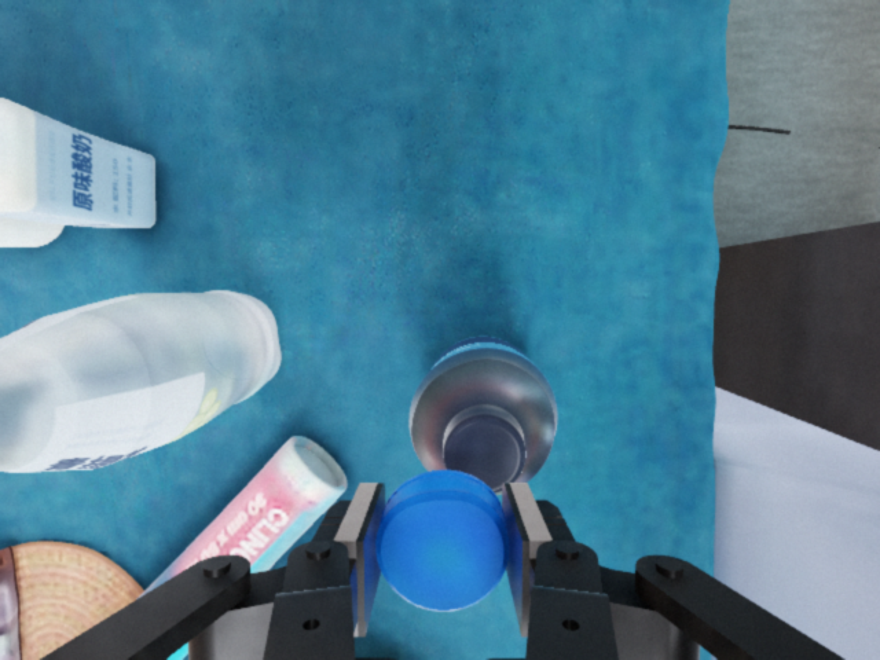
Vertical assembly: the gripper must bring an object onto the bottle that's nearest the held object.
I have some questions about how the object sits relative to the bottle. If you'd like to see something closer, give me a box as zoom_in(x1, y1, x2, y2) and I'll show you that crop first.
zoom_in(300, 360, 550, 610)
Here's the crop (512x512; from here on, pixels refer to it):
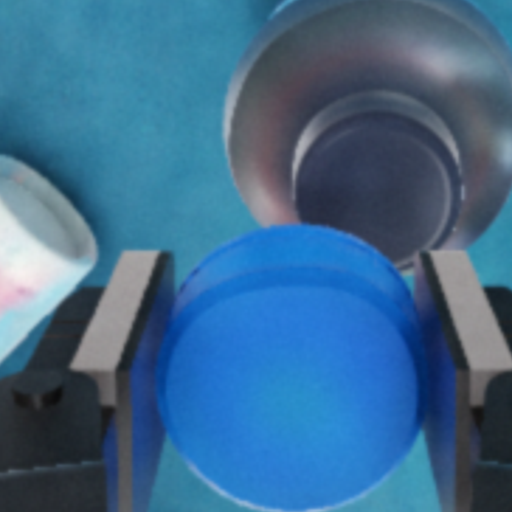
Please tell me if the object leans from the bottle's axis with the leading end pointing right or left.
Left
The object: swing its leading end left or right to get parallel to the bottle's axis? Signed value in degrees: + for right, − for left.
3
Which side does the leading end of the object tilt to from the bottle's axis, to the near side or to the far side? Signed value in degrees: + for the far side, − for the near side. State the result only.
0
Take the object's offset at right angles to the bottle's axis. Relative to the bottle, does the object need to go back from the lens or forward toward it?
Forward toward the lens, 10 mm.
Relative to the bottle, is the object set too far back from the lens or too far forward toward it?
Too far back from the lens, 10 mm.
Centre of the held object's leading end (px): (293, 338)
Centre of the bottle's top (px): (378, 197)
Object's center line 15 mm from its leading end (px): (294, 395)
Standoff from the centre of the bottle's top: 30 mm
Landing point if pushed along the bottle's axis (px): (302, 255)
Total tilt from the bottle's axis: 3°
